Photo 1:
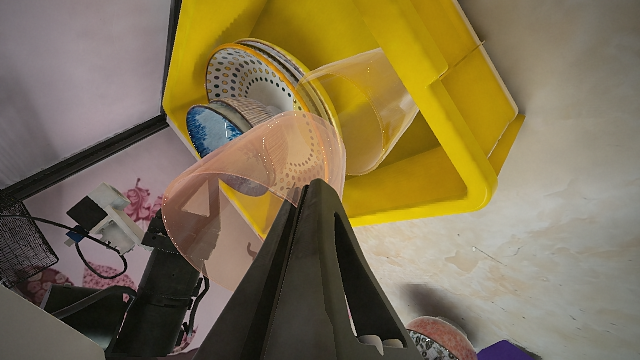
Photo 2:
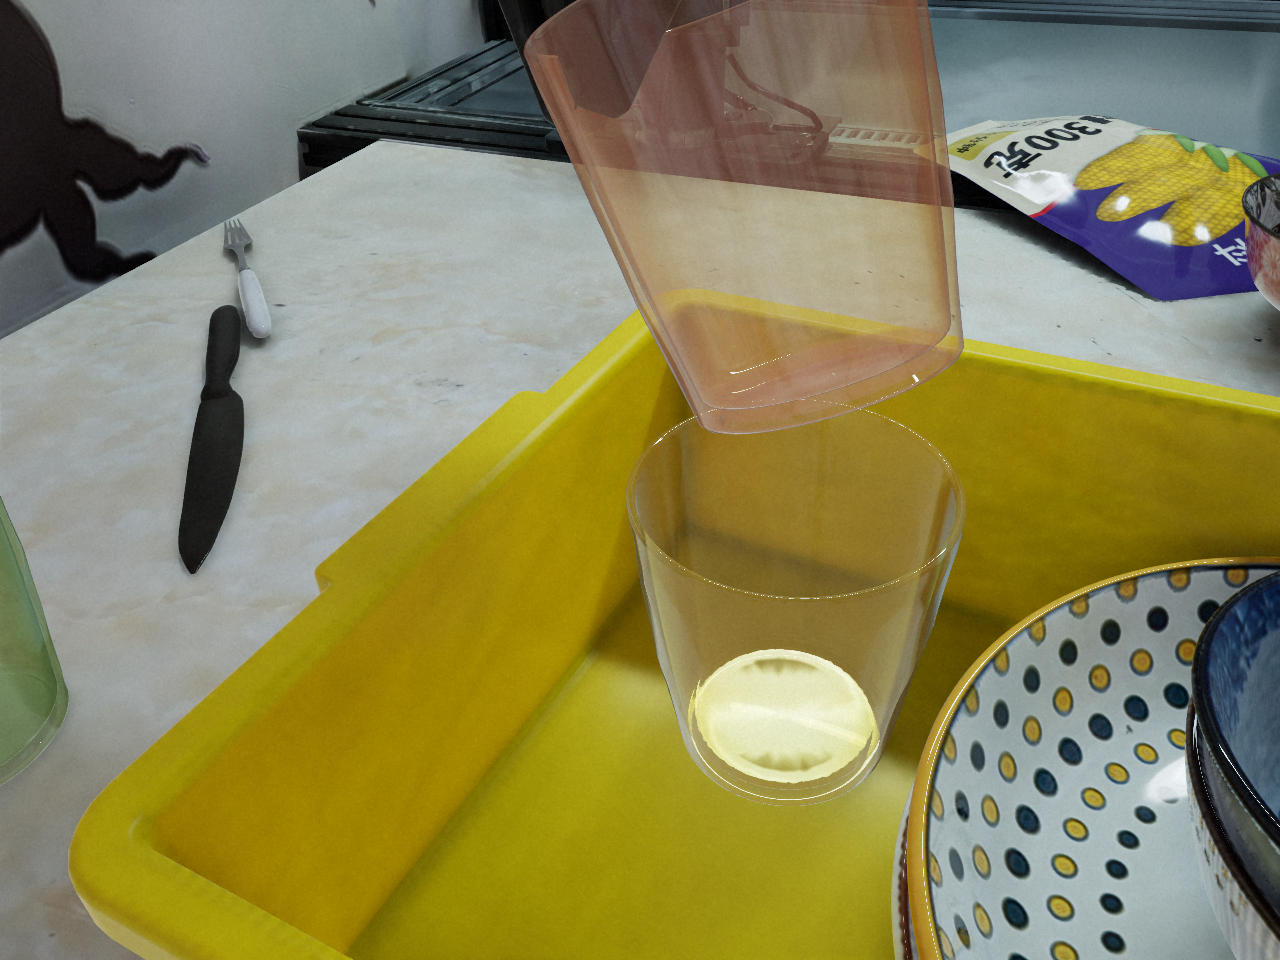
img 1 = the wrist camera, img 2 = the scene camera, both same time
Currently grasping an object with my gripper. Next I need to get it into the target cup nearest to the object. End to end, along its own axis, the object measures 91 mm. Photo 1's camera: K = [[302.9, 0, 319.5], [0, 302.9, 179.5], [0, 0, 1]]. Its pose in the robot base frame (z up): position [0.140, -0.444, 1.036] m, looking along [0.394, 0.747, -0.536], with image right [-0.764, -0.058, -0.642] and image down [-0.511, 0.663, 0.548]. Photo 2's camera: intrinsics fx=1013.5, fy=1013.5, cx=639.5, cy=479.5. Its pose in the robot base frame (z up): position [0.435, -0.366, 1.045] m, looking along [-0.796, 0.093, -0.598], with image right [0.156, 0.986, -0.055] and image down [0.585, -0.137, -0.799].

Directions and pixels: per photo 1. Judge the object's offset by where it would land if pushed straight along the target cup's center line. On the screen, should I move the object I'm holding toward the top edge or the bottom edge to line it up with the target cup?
top
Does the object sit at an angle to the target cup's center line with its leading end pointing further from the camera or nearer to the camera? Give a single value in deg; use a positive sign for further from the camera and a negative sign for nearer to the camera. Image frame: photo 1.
24
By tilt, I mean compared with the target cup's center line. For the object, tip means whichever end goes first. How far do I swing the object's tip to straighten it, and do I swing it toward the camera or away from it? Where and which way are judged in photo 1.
24°, toward the camera
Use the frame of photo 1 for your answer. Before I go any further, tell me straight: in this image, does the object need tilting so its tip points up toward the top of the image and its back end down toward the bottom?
No
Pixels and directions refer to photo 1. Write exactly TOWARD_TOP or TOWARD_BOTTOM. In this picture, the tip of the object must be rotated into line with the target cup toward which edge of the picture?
TOWARD_BOTTOM
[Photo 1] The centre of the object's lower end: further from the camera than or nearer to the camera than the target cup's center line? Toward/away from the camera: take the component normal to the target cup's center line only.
further
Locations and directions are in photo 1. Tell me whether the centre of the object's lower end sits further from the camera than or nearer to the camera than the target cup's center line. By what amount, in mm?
7.4 mm further
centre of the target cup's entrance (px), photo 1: (334, 127)
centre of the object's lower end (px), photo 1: (302, 152)
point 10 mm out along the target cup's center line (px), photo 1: (325, 133)
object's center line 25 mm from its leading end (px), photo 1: (290, 171)
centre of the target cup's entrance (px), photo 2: (792, 486)
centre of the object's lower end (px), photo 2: (828, 387)
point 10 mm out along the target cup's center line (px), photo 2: (793, 453)
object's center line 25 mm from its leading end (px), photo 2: (798, 283)
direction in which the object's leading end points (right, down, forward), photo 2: [0.32, 0.92, 0.24]
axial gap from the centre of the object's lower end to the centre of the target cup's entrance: 30.2 mm
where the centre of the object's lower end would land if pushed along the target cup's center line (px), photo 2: (821, 491)
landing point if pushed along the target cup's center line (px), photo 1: (329, 132)
